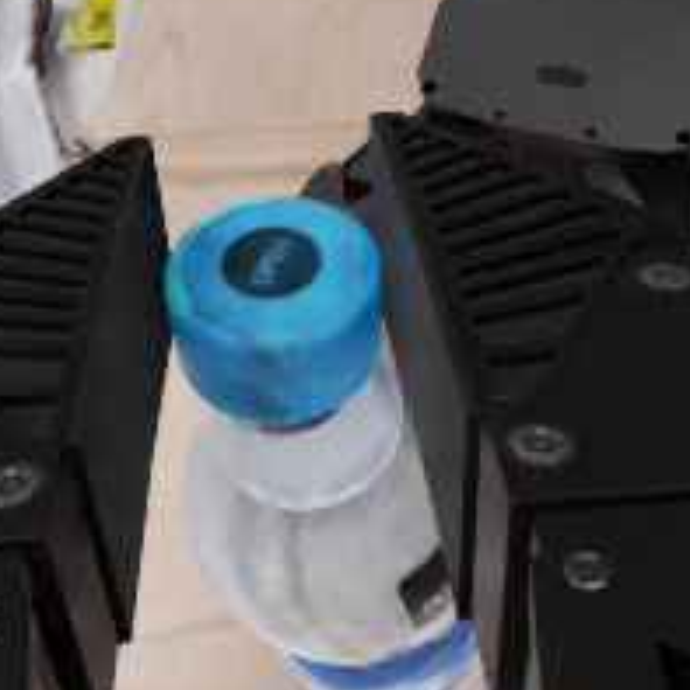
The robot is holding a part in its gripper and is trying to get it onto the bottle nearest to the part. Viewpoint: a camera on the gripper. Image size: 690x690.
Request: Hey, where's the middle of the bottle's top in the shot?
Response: [287, 372]
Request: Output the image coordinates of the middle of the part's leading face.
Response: [279, 341]
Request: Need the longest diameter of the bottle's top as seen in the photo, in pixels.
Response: 156
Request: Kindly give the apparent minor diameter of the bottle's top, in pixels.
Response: 133
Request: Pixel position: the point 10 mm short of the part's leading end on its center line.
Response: [274, 296]
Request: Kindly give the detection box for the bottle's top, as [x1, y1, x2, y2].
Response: [211, 306, 365, 444]
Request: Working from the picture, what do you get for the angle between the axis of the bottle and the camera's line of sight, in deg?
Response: 32
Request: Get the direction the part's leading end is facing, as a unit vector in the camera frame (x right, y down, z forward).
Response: [0.09, 0.65, 0.76]
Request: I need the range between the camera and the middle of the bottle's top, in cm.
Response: 14.4 cm
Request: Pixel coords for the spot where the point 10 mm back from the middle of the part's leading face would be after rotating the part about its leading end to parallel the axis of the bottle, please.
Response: [264, 305]
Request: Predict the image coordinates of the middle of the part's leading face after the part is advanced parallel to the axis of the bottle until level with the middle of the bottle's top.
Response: [290, 368]
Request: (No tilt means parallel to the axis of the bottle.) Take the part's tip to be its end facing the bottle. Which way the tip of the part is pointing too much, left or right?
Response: It points too much to the left.
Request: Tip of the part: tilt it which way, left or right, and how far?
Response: 11° to the right
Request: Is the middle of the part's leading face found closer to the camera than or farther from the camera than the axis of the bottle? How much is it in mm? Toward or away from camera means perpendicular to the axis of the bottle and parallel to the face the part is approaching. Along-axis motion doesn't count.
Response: 0.5 mm farther
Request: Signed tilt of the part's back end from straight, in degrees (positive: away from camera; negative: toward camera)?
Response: +6°
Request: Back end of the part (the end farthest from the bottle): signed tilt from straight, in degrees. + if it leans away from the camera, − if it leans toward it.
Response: 6°
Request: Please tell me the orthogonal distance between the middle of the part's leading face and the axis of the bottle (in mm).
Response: 0.9
